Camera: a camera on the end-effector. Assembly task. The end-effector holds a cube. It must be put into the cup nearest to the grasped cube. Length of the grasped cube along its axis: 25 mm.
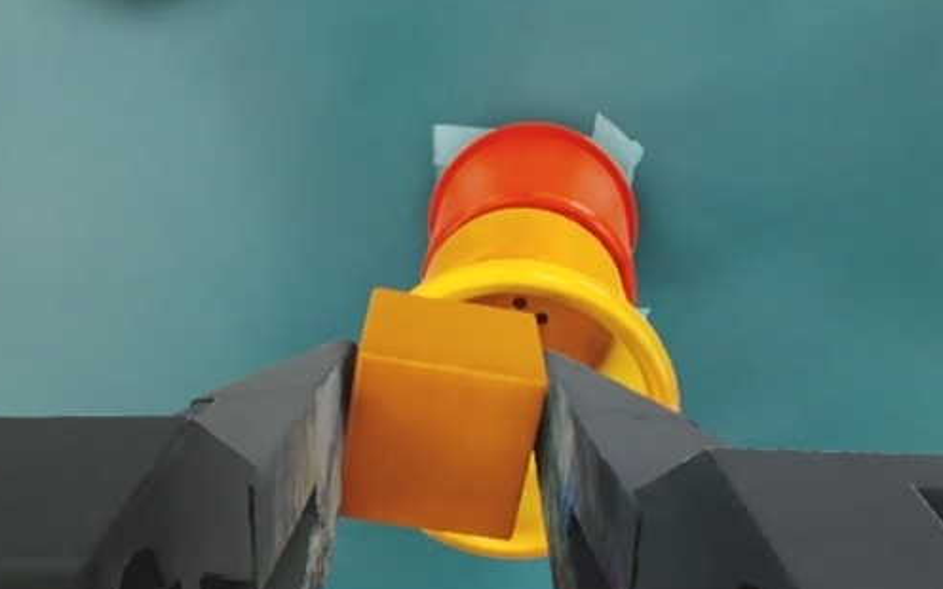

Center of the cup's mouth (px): (512, 424)
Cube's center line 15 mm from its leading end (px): (439, 417)
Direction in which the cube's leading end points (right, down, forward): [-0.02, -0.36, 0.93]
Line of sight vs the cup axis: 27 degrees
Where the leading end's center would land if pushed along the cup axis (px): (454, 322)
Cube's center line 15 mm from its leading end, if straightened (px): (430, 417)
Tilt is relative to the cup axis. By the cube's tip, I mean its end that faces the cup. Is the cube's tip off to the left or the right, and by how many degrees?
The left, 5°
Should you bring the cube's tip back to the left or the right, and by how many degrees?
The right, 5°
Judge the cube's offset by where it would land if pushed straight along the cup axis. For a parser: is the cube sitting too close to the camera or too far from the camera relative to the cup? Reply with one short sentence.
It is too close to the camera.
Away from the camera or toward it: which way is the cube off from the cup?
toward
